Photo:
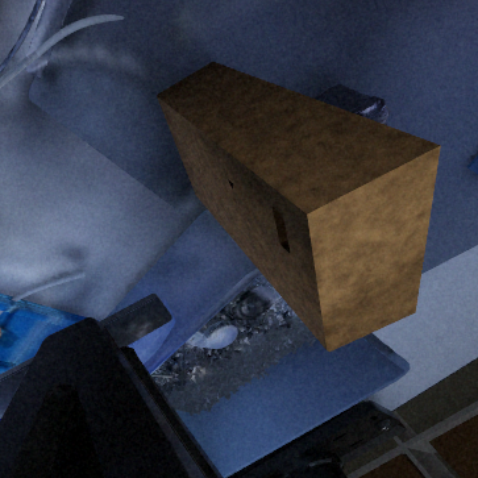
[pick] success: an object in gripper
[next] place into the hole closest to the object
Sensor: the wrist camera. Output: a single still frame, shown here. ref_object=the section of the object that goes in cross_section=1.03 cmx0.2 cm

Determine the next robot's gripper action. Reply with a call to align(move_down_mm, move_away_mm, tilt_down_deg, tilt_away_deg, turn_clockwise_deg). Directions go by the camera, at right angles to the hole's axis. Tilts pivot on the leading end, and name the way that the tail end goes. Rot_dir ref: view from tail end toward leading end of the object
align(-3.0, 4.1, -2, -1, 1)

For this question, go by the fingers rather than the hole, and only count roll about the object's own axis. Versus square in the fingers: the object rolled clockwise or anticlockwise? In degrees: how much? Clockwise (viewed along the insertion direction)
0°
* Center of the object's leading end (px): (165, 305)
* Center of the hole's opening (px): (281, 230)
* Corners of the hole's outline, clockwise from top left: (271, 205), (282, 214), (290, 254), (280, 244)
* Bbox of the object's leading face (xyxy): [155, 290, 174, 320]
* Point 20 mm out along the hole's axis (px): (200, 272)
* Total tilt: 2°
